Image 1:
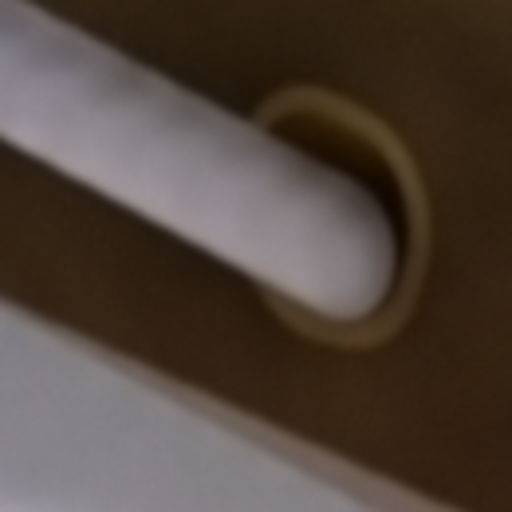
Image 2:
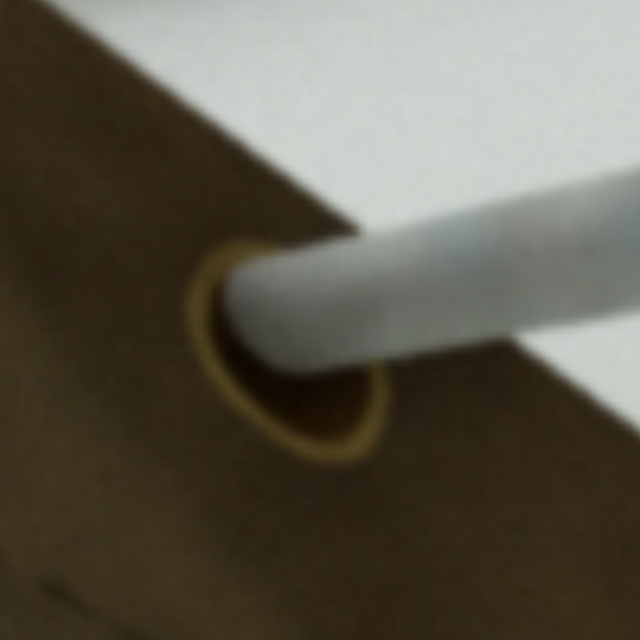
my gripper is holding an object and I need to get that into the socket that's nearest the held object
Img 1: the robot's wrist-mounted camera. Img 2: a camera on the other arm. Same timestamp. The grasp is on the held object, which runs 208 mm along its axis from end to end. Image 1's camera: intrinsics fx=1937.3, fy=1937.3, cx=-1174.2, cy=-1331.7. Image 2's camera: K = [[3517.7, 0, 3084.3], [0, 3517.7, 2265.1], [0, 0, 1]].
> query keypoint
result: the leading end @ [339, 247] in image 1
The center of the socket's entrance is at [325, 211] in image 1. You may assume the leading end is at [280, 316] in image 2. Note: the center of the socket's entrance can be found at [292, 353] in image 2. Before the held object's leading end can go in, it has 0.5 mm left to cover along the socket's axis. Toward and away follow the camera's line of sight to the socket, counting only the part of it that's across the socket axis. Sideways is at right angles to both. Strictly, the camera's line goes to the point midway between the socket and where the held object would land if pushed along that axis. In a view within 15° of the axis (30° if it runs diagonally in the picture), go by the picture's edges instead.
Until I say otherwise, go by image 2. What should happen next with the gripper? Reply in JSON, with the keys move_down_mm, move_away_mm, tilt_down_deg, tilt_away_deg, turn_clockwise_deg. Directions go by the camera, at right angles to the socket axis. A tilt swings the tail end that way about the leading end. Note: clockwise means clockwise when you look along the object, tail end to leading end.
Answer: {"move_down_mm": 2.3, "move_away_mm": -0.3, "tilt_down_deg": 0, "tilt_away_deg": 0, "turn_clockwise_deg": 0}
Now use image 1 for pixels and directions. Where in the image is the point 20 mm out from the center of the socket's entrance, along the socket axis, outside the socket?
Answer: [58, 65]
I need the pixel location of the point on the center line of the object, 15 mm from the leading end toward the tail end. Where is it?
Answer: [134, 135]
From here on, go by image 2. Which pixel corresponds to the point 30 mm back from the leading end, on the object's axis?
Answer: [582, 249]
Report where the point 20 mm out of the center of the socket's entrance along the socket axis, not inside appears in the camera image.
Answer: [488, 309]
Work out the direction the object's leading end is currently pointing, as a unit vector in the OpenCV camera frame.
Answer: [-0.95, -0.02, 0.31]
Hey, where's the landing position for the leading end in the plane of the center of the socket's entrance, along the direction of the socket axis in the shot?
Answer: [276, 317]
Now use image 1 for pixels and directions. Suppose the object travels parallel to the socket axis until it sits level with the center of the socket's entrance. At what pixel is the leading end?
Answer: [345, 250]
